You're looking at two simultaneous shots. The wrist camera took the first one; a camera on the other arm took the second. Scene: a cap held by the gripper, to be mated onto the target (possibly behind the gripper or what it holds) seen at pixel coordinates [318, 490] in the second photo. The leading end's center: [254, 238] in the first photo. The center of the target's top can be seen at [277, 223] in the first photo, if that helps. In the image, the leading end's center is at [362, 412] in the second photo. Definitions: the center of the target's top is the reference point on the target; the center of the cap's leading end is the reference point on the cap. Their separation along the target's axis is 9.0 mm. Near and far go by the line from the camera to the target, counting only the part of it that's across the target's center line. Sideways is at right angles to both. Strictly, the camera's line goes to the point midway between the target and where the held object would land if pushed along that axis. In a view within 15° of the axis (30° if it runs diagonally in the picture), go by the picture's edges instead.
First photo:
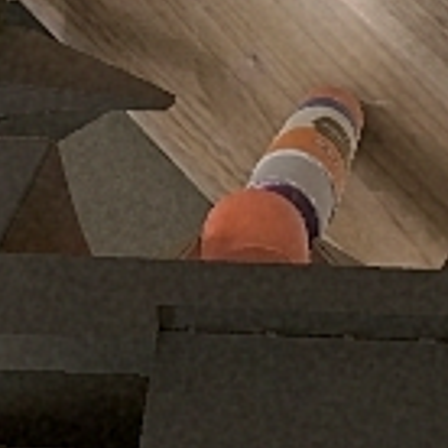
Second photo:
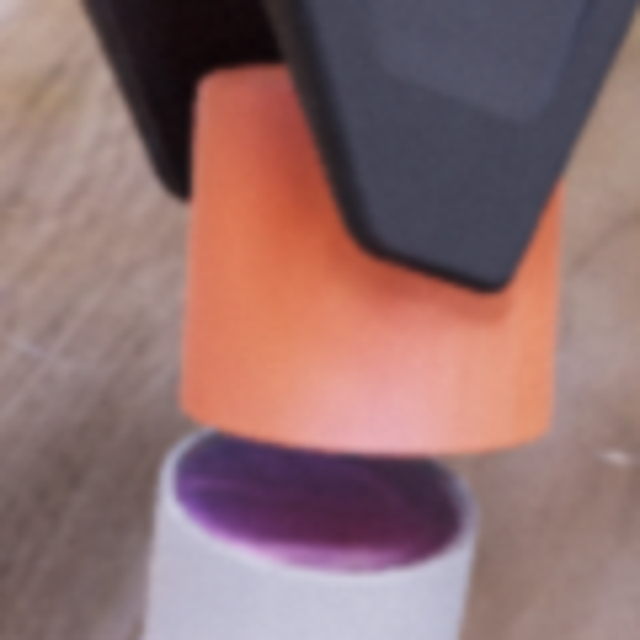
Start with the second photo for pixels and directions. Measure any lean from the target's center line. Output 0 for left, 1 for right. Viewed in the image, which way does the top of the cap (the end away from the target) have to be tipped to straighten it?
1
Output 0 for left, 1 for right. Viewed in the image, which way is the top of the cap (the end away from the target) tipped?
0
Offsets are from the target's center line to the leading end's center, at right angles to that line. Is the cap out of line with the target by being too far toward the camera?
Yes
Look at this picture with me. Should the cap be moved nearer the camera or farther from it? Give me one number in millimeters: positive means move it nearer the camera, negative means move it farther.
-3.2 mm
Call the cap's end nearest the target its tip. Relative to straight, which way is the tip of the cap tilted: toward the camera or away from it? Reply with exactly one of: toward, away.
toward
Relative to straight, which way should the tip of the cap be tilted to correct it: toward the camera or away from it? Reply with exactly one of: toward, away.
away
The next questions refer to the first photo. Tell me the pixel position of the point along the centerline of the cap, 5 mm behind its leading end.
[254, 249]
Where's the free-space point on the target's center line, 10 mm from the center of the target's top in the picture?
[268, 241]
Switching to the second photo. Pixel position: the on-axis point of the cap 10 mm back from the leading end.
[370, 279]
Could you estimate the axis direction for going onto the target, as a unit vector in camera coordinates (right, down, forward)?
[-0.05, 0.89, 0.44]
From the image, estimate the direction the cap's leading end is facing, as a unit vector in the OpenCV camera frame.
[-0.02, 0.98, 0.18]
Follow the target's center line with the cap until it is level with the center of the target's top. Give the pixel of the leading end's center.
[347, 515]
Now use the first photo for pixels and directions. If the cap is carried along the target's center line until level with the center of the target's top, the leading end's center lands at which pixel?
[263, 222]
